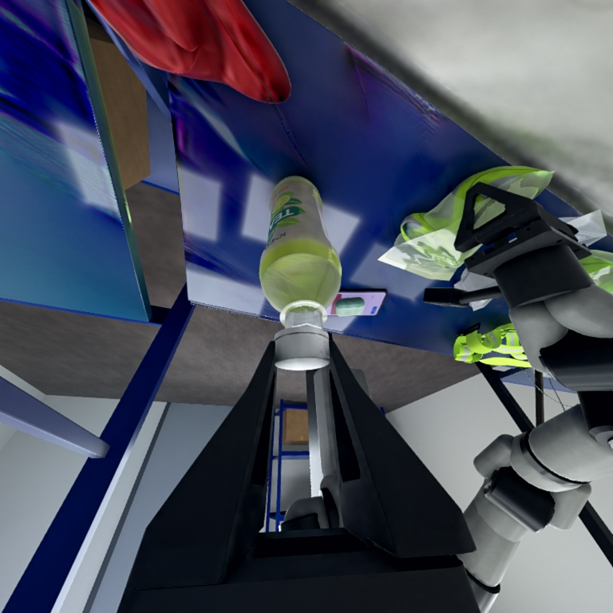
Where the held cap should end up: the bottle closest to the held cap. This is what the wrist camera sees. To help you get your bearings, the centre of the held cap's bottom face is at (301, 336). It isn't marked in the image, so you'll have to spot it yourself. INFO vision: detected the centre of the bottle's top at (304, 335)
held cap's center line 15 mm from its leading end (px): (302, 363)
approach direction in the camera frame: [-0.05, -0.74, 0.68]
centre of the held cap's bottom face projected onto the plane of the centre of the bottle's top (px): (301, 328)
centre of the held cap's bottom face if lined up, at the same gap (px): (305, 343)
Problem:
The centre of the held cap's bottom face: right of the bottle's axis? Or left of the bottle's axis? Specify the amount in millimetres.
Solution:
left, 2 mm
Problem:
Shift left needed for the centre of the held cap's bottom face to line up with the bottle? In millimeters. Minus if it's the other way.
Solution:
-2
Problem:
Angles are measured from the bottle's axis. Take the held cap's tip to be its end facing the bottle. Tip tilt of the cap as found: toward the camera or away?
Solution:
As found, the tip is tilted 14° toward the camera.
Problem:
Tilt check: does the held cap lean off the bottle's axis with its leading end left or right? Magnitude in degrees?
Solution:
right, 1°
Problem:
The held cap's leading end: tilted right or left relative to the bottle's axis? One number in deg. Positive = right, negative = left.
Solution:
1
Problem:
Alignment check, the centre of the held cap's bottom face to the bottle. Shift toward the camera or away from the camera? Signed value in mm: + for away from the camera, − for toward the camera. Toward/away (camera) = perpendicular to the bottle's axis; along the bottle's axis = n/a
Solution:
7
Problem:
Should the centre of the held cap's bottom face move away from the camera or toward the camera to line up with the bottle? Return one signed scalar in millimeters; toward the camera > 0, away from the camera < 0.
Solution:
-7
